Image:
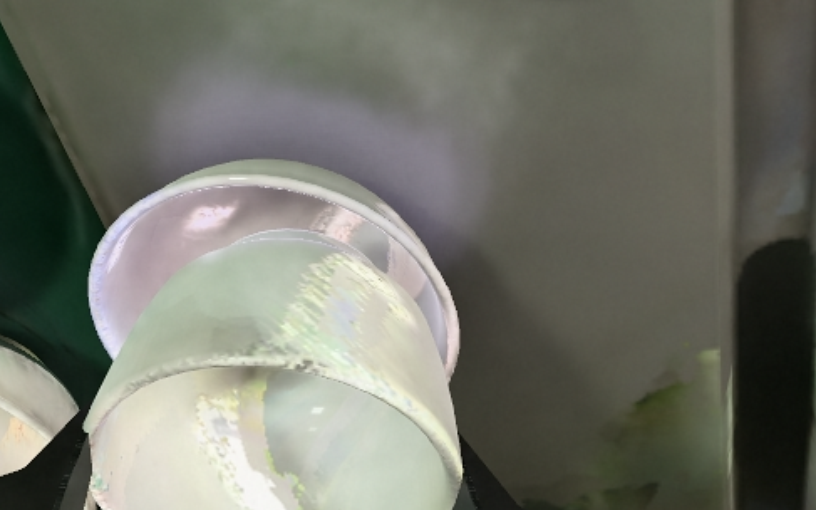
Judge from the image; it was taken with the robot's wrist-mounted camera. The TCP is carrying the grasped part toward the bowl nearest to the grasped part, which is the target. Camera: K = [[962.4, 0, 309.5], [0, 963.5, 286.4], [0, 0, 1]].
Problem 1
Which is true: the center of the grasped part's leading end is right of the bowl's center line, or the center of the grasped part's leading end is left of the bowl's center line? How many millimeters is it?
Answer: 4.1 mm right
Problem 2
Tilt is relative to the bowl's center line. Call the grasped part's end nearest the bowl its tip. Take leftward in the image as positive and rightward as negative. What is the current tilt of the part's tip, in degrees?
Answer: 4.2°
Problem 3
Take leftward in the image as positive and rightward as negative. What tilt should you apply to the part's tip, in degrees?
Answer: -4.2°
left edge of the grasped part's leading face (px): (203, 280)
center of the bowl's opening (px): (269, 332)
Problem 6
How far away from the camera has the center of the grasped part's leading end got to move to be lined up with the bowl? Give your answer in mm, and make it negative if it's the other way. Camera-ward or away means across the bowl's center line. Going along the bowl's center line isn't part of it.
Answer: 16.1
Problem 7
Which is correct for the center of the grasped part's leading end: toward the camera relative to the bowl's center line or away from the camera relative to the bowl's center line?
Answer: toward
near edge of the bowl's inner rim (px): (305, 194)
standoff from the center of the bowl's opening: 4.0 mm
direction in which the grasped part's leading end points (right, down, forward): [0.09, -0.68, 0.73]
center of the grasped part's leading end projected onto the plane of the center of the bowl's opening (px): (299, 288)
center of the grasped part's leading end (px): (296, 300)
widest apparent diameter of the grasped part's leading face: 190 px
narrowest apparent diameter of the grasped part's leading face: 136 px
